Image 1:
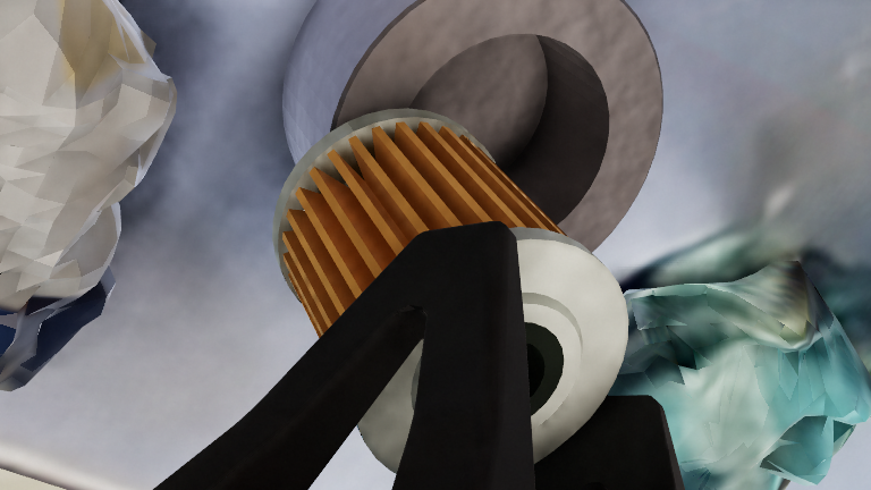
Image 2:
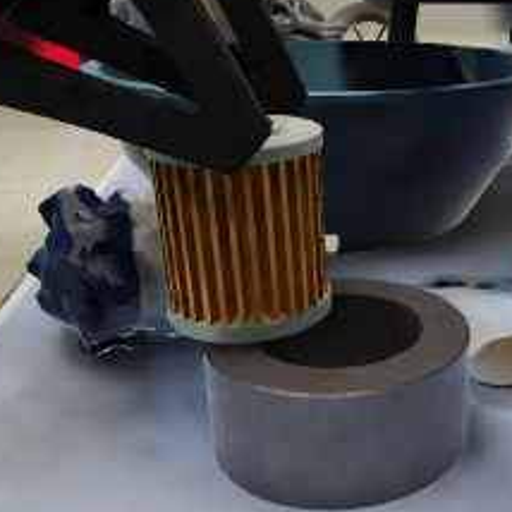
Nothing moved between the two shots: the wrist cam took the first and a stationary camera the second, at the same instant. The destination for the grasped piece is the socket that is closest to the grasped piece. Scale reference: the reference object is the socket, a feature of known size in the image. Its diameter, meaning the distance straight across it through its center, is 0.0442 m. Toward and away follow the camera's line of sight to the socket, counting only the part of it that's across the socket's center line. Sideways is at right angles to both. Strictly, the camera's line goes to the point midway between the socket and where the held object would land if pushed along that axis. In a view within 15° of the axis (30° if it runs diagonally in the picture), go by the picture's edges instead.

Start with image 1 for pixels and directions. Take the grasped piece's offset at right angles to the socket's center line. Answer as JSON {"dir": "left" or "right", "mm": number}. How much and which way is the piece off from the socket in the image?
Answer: {"dir": "left", "mm": 24}
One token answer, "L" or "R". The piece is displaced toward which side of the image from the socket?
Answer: L
